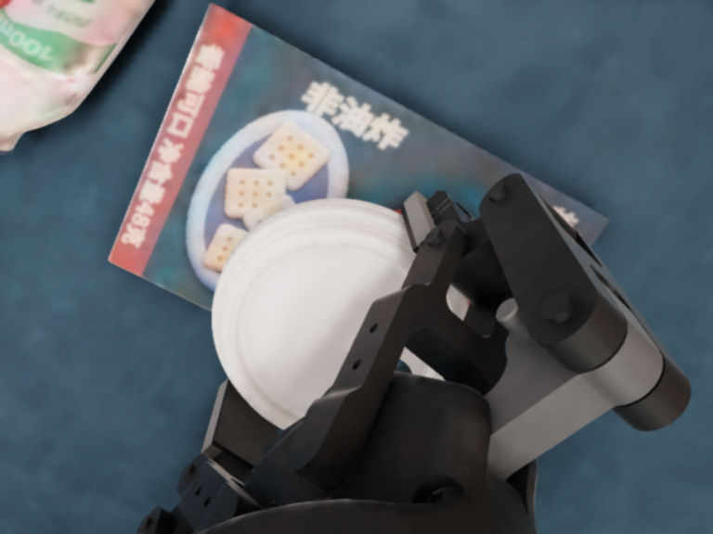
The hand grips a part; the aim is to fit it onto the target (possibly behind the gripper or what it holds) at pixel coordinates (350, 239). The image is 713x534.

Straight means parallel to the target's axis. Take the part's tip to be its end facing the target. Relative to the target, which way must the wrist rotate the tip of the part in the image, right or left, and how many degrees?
Left, 2 degrees

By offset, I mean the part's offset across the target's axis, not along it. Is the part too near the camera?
No

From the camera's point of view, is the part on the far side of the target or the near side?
The far side

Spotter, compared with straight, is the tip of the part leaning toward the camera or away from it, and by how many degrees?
Toward the camera, 3°
